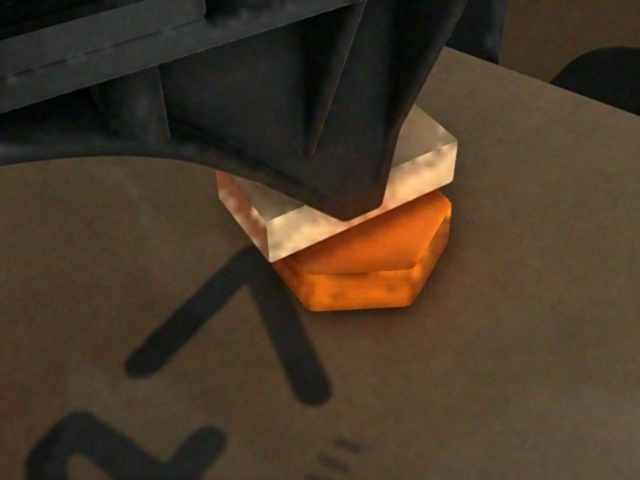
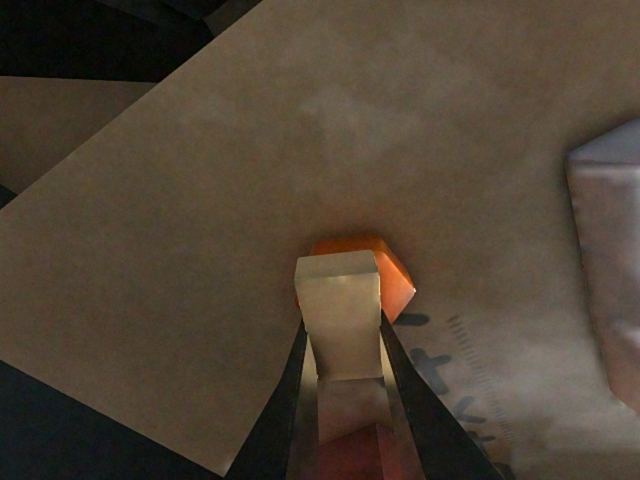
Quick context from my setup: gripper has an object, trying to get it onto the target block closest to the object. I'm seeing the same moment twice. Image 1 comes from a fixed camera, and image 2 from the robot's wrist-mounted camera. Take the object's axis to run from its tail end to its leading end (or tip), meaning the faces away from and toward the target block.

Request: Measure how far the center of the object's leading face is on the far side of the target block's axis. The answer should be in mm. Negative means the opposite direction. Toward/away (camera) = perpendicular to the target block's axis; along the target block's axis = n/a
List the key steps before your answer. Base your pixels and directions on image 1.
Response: Image 1: leading end at [337, 190], target block at [354, 207]
Image 2: leading end at [342, 307], target block at [353, 298]
Let g be the gap along the axis, d the offset away from image 1's camera, and s the offset to the right in image 1
s ≈ -4.6 mm
In image 1 it looks 4.6 mm out along the axis: 0.73 g + 0.69 d + 0.01 s = 4.6
In image 2 it looks 3.5 mm out along the axis: 0.69 g - 0.39 d - 0.61 s = 3.5
Solving: g = 3.0 mm, d = 3.5 mm
Answer: 3.5
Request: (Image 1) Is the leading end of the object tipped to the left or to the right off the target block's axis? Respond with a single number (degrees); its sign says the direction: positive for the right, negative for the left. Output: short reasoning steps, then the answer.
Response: Leading end at [337, 190]
10 mm back along its center line: [336, 162]
If it were straight, that would be at [336, 162]
The difference has a component of 0.6 px to the right
At about 3.79 px/mm, that's 0.6 / 3.79 = 0.2 mm
Its tail end leans asin(0.2 / 10) = 1° that way, so its leading end points to the left
Answer: -1
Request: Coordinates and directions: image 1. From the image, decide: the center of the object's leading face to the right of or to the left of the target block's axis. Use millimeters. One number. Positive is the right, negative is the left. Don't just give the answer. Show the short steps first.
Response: Leading end at [337, 190], target block at [354, 207]
Gap along the axis ≈ 3.0 mm
Pushed straight on, it lands at [337, 199]
Its miss has a component of 16.7 px to the left
Scale that way ≈ 3.65 px/mm
Offset = 16.7 / 3.65 = 4.6 mm
Answer: -4.6
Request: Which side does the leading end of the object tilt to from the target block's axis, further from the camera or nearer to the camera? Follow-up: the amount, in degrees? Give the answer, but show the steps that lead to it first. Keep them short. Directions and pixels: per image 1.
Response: If it were straight, the object would be seen about 48° from end-on
It's seen about 48° from end-on
Its tail end leans 48 - 48 = 0°
Answer: 0°
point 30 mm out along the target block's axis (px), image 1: [353, 118]
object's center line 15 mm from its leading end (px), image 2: [344, 335]
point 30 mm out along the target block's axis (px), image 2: [361, 360]
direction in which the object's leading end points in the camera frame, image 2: [0.02, -0.49, 0.87]
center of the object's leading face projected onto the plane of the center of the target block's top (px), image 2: [341, 302]
